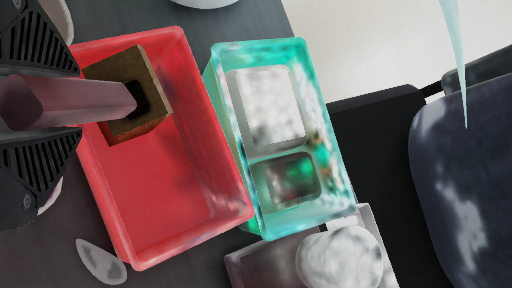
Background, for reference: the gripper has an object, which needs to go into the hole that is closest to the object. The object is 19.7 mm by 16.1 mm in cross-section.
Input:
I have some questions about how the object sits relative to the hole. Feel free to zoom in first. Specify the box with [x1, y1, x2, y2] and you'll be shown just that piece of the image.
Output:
[50, 60, 160, 170]
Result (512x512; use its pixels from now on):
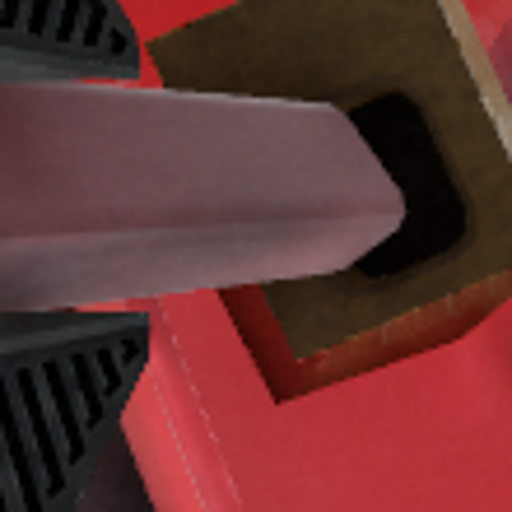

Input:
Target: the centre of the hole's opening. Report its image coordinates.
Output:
[374, 186]

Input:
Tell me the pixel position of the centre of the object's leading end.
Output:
[326, 189]

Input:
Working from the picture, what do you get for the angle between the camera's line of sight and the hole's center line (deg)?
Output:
13

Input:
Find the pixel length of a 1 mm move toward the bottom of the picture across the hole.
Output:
7.5

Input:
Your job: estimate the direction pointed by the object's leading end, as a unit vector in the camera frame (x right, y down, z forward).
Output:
[0.07, -0.10, 0.99]

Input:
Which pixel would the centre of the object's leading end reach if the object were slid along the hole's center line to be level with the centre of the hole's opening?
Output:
[330, 188]

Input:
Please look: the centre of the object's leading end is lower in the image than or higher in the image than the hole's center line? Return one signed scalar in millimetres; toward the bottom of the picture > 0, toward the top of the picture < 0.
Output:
0.3

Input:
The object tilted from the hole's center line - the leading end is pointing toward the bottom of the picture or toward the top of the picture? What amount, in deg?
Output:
1° down

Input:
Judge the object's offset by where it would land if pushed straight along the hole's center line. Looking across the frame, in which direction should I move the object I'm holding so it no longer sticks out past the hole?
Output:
To the right.

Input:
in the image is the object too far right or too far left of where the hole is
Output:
too far left

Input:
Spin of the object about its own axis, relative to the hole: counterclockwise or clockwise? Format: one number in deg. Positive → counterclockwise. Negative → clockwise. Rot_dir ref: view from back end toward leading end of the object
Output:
12

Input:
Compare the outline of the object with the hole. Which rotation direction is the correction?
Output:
Clockwise

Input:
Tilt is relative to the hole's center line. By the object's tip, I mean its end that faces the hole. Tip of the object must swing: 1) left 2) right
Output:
1
